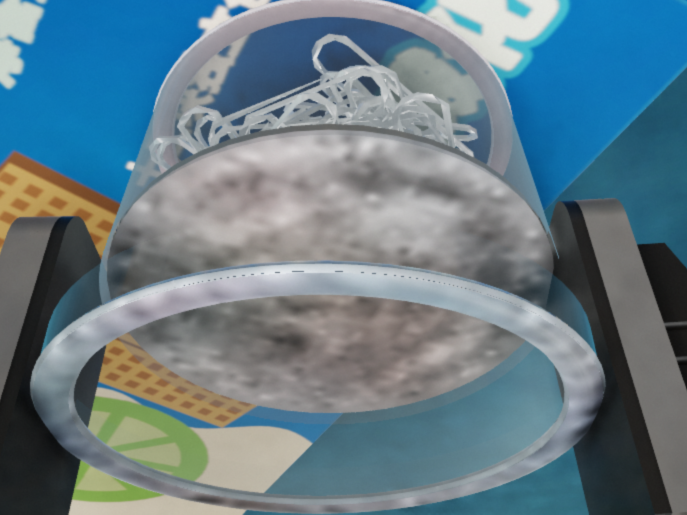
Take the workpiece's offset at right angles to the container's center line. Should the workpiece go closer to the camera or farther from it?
Farther
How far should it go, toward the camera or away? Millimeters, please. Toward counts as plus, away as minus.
-4 mm
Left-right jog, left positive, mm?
-1 mm
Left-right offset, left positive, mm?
1 mm
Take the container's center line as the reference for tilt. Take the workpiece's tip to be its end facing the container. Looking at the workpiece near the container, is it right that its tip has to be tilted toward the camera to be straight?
No
